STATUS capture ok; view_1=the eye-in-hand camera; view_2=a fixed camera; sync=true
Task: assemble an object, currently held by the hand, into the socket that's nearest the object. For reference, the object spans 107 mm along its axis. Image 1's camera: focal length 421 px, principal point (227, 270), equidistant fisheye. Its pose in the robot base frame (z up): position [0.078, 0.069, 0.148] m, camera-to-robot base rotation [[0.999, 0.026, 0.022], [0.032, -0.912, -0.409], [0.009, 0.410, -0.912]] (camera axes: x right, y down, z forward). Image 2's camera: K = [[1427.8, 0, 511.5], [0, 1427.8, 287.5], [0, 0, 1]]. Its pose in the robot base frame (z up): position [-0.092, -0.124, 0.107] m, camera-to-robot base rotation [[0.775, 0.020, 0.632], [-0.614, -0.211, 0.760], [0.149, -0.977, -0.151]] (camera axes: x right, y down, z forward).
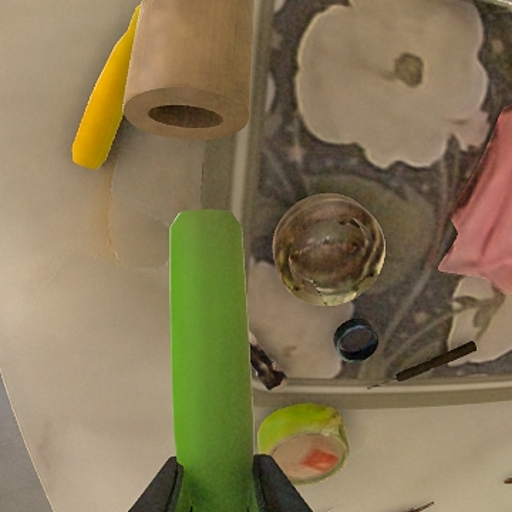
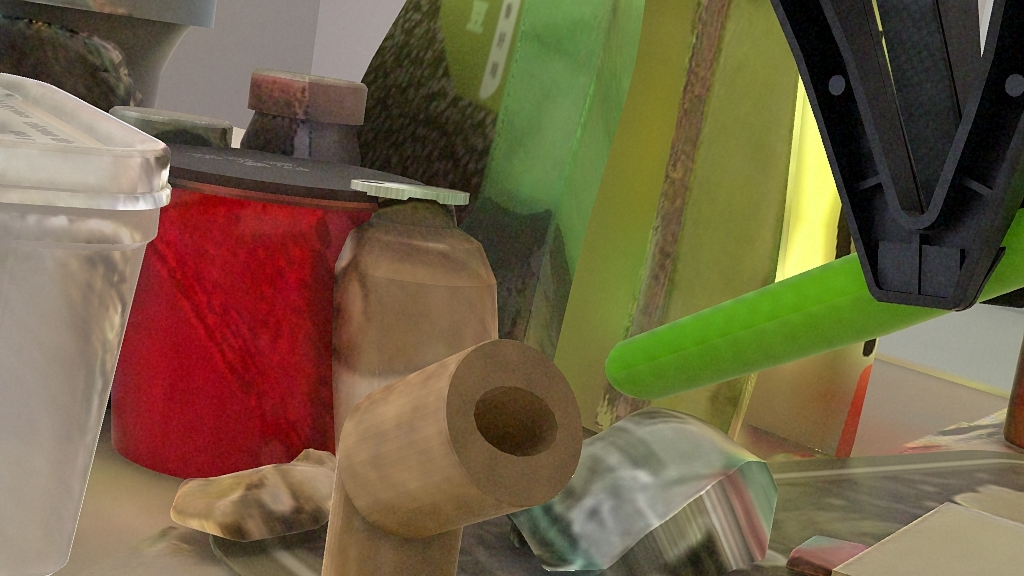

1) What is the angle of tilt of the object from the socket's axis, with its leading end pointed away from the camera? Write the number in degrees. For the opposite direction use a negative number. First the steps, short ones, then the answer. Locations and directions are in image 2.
Leading end at (629, 374)
50 mm back along its center line: (879, 291)
If it were straight, that would be at (858, 290)
The difference has a component of 20.4 px away from the camera
At about 4.3 px/mm, that's 20.4 / 4.3 = 4.7 mm
Its back end leans asin(4.7 / 50) = 5° that way, so its leading end points towards the camera
So: -5
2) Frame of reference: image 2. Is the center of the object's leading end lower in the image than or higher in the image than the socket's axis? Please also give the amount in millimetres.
higher, 1.0 mm
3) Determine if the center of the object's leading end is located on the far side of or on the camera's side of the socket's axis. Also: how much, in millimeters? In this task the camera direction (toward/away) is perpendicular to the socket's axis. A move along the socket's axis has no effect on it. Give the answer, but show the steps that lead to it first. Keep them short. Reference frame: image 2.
Image 2: leading end at (629, 374), socket at (516, 421)
Image 1: leading end at (205, 213), socket at (185, 117)
Let g be the gap along the axis, d the offset away from image 2's camera, and s the offset downward in image 2
s ≈ -1.0 mm
In image 2 it looks 20.5 mm out along the axis: 0.62 g + 0.78 d = 20.5
In image 1 it looks 20.5 mm out along the axis: 0.91 g - 0.14 d + 0.4 s = 20.5
Solving: g = 24.1 mm, d = 7.2 mm
So: far side, 7.2 mm
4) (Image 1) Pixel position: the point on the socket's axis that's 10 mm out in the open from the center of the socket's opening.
(181, 155)
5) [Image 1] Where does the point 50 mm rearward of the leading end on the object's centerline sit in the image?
(214, 439)
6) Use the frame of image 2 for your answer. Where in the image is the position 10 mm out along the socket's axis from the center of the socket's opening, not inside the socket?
(550, 408)
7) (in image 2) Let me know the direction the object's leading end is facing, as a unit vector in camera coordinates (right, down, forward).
[-0.66, 0.28, 0.70]
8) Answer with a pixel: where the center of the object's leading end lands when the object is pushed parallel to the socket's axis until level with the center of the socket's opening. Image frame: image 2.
(543, 405)
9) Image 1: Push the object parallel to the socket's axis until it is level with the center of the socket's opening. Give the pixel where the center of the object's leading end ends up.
(212, 113)
